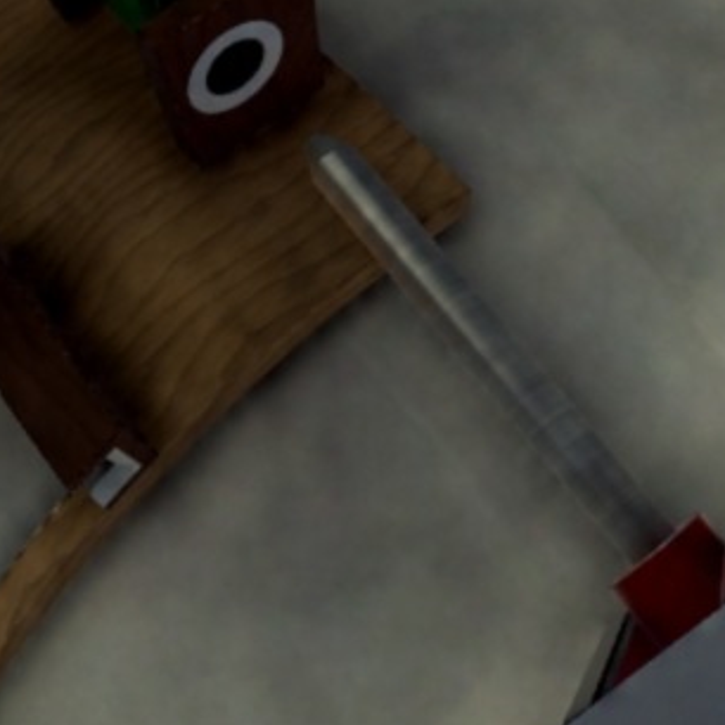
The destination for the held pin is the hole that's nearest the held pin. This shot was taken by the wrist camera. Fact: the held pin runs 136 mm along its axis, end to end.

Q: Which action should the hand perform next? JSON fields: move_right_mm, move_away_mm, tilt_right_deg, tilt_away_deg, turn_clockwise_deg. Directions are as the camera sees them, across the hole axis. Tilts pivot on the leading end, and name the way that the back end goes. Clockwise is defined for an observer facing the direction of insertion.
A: {"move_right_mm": -0.2, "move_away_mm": 0.7, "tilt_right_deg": 4, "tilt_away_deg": 1, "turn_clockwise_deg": 0}
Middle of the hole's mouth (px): (235, 67)
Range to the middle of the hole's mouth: 17.4 cm
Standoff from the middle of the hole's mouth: 28.0 mm
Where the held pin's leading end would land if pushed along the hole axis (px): (234, 64)
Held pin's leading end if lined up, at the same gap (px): (312, 141)
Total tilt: 4°
